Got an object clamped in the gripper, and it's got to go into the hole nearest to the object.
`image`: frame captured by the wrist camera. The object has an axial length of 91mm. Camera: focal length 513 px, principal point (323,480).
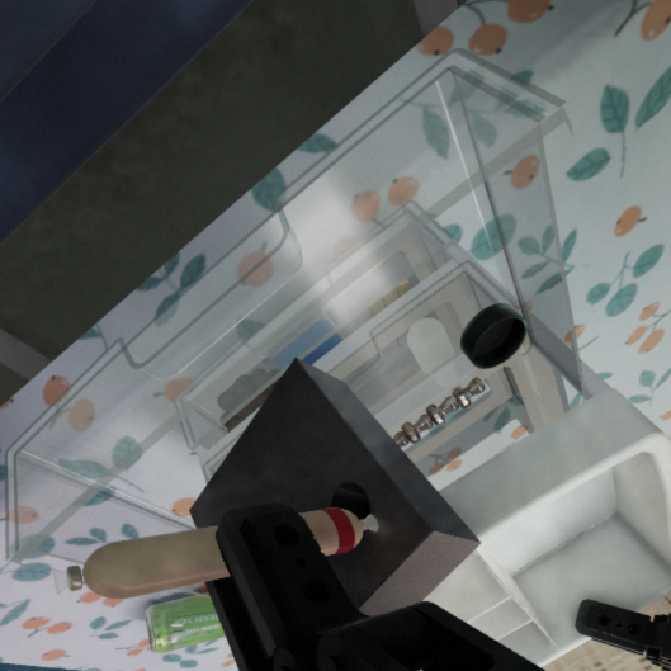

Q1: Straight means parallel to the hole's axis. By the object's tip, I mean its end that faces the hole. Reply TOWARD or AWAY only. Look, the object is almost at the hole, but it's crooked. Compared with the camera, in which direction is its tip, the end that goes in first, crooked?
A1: TOWARD

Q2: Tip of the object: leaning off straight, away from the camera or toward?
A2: Toward

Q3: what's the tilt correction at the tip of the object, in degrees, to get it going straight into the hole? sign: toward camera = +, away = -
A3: -9°

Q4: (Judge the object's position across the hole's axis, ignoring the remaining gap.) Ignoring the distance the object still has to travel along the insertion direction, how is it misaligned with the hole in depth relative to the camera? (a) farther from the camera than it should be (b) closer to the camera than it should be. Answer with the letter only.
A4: b

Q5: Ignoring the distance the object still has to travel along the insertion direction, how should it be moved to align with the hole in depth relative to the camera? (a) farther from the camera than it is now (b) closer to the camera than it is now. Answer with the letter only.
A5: a

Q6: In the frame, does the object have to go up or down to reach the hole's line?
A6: It has to go up in the frame.

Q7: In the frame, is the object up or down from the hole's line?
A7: It's down from the line in the frame.

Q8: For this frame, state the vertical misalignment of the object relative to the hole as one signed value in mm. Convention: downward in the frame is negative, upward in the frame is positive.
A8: -2.9 mm

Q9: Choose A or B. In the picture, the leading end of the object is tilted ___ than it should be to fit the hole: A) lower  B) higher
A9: B
